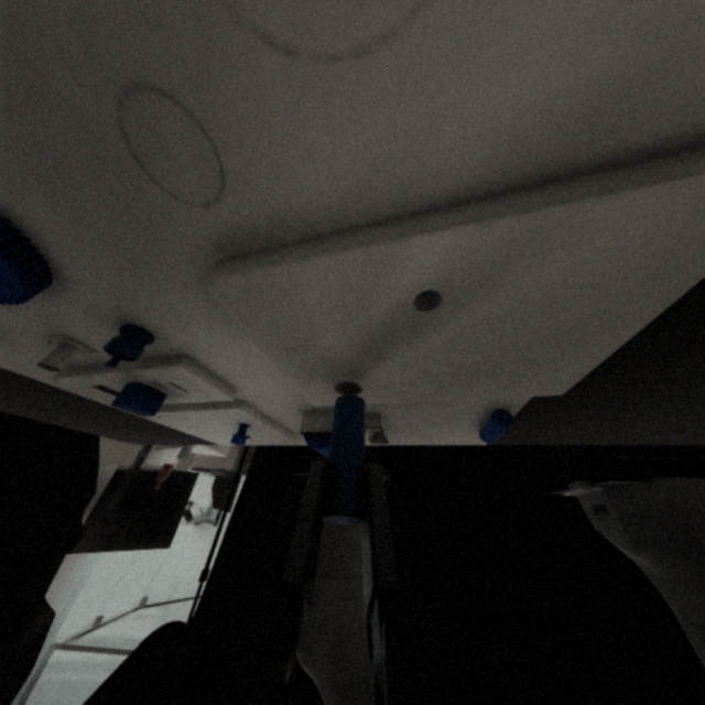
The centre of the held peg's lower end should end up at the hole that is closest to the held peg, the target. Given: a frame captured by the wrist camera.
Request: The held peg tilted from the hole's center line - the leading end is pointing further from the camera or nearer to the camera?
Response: further

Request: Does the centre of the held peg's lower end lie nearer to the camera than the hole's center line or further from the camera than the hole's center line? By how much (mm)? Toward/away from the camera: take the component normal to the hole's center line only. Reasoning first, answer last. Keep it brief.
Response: Leading end at [350, 402], hole at [348, 389]
Gap along the axis ≈ 12.2 mm
Pushed straight in, it lands at [351, 382]
Its miss has a component of 6.8 px nearer to the camera
Scale that way ≈ 0.81 px/mm
Offset = 6.8 / 0.81 = 8.4 mm
Final answer: nearer, 8.4 mm

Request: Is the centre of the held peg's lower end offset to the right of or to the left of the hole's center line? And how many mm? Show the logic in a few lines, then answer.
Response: Leading end at [350, 402], hole at [348, 389]
Gap along the axis ≈ 12.2 mm
Pushed straight in, it lands at [351, 382]
Its miss has a component of 3.0 px to the right
Scale that way ≈ 1.71 px/mm
Offset = 3.0 / 1.71 = 1.8 mm
Final answer: right, 1.8 mm

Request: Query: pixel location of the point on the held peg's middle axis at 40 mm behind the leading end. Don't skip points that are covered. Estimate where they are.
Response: [344, 488]

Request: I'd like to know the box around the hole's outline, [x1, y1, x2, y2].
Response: [334, 382, 361, 395]

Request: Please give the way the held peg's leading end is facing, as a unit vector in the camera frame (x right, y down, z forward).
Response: [0.04, -0.67, 0.74]

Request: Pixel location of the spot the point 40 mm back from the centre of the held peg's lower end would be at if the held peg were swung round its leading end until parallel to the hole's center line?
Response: [344, 492]
